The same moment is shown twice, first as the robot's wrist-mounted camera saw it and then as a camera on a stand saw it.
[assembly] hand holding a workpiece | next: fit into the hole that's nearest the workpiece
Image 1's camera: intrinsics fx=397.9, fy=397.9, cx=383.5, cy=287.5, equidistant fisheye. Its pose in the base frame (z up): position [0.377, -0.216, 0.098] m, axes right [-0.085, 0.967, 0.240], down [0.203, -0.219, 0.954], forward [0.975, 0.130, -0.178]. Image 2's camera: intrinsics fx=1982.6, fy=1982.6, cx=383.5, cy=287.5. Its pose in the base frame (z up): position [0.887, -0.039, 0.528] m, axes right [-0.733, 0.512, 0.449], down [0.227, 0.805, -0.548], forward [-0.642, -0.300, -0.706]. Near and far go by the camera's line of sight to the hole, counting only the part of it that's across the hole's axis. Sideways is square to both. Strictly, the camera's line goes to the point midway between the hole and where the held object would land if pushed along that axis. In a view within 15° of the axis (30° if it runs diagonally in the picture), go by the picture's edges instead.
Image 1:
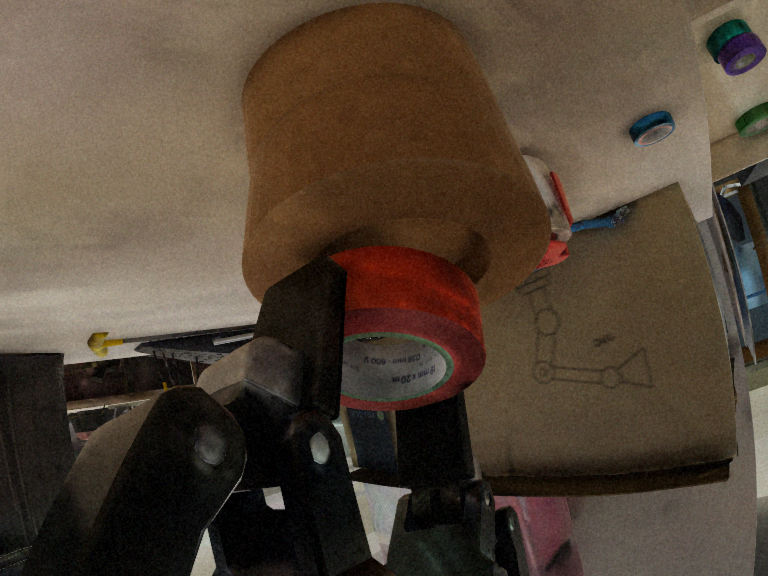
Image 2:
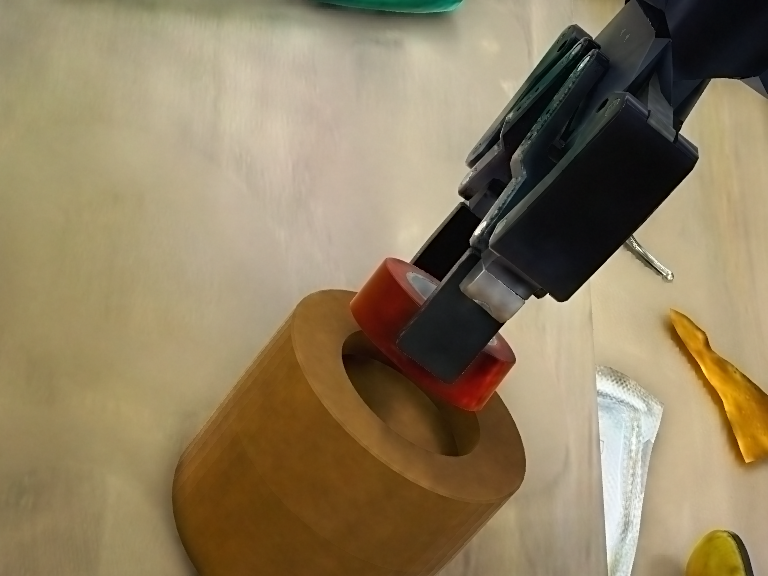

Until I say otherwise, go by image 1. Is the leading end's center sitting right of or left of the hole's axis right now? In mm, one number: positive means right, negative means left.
-6
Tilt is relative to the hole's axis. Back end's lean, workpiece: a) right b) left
b
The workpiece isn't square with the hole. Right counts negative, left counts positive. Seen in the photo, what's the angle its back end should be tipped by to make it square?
-5°
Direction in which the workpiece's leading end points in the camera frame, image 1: [-0.01, -0.75, 0.66]
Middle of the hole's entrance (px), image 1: (401,274)
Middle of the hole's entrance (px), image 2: (412,391)
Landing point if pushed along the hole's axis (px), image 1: (380,281)
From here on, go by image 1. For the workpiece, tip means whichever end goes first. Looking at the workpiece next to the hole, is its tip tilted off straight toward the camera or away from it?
Its tip is tilted off away from the camera.
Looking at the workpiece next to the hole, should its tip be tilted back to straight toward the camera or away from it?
Its tip should be tilted back toward the camera.
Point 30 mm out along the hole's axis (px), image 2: (468,325)
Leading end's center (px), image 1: (385,312)
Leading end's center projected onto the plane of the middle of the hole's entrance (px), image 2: (396,378)
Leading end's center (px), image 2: (414,356)
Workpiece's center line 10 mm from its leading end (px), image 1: (385,342)
